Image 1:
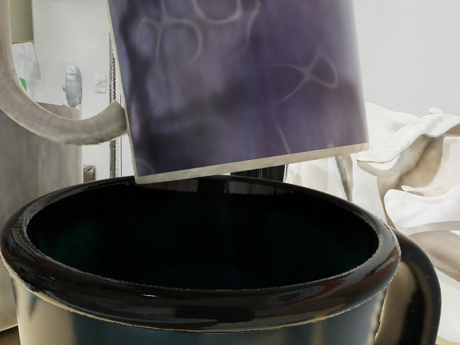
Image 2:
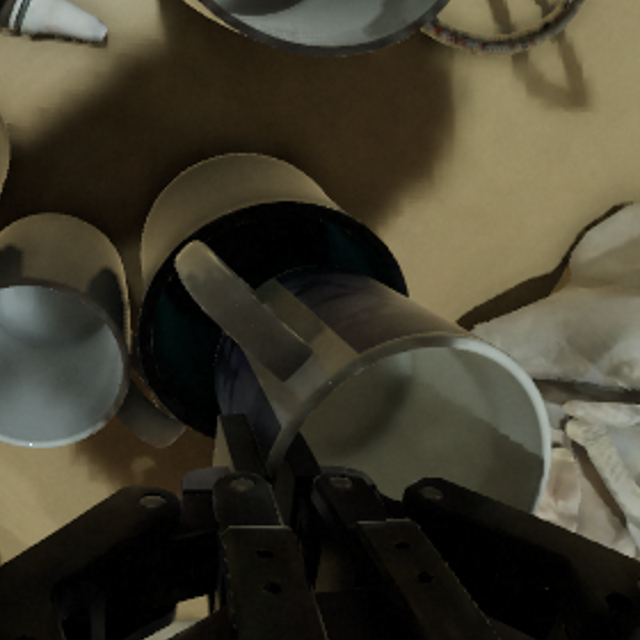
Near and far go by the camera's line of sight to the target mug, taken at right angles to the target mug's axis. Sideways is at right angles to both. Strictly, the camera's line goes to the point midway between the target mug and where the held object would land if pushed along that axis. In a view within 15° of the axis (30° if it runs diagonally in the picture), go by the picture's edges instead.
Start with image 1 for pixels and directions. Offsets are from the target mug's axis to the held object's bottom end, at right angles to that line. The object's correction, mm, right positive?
-11 mm
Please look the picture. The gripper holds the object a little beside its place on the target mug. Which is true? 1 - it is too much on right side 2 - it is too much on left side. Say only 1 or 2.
1
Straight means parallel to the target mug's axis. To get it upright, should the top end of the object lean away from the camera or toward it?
toward
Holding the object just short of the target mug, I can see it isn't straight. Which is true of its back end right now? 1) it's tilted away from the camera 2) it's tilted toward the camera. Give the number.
1
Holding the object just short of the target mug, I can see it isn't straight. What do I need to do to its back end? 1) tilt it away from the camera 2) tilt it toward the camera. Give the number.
2
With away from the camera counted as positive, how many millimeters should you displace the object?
-8 mm
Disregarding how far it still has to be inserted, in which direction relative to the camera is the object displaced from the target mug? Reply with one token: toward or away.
away
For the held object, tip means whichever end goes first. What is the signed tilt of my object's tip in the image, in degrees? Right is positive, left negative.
12°
